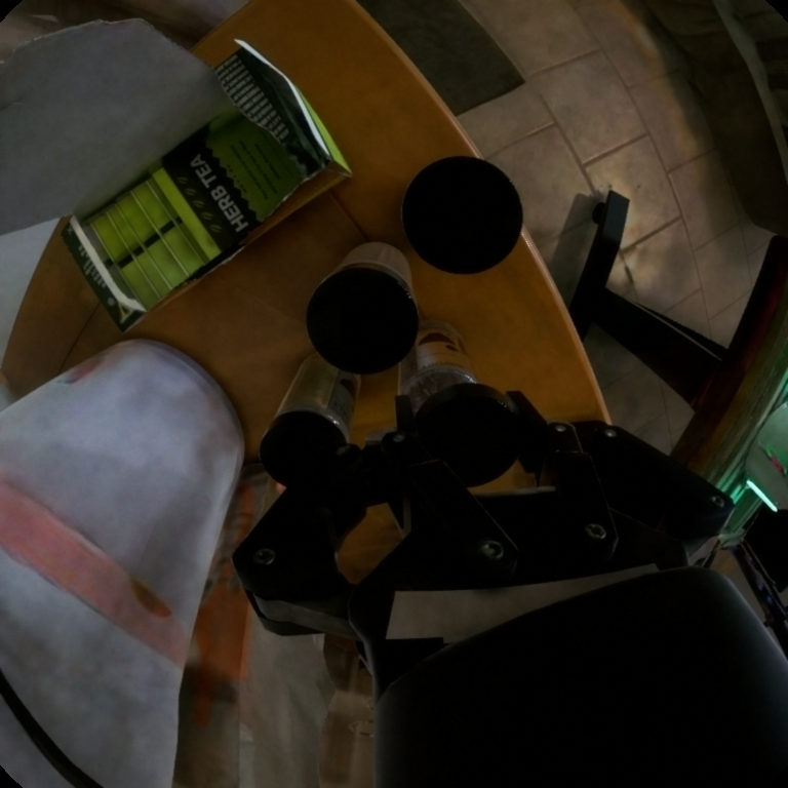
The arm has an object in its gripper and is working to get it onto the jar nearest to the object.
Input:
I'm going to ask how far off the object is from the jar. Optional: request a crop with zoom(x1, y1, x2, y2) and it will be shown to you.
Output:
zoom(360, 320, 560, 520)
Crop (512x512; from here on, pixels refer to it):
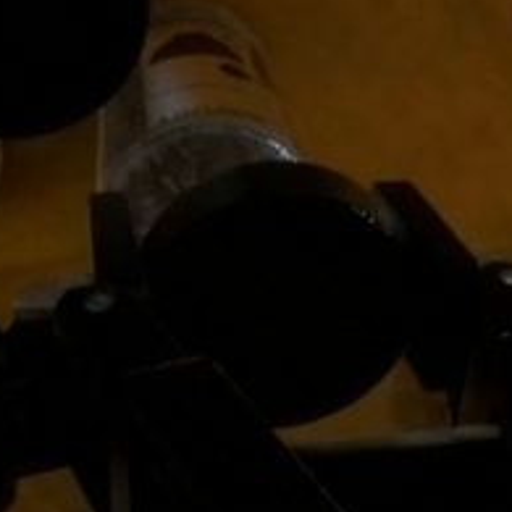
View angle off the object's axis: 34.1°
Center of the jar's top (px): (210,231)
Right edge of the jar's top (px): (321,208)

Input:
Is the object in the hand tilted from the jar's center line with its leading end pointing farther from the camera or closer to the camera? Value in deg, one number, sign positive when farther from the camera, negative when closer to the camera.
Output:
2.8

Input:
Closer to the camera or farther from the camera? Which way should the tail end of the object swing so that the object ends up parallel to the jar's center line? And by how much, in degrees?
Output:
2.8° farther
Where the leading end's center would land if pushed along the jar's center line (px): (249,201)
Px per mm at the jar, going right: 5.2
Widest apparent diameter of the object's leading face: 271 px
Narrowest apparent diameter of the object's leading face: 225 px
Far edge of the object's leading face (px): (287,385)

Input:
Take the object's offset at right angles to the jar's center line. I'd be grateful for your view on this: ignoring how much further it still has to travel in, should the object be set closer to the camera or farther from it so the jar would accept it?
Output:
farther

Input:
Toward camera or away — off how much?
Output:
4.8 mm toward the camera.
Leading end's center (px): (268,282)
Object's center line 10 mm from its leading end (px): (277,317)
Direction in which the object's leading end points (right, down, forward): [0.03, -0.46, 0.89]
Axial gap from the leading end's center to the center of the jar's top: 26.0 mm
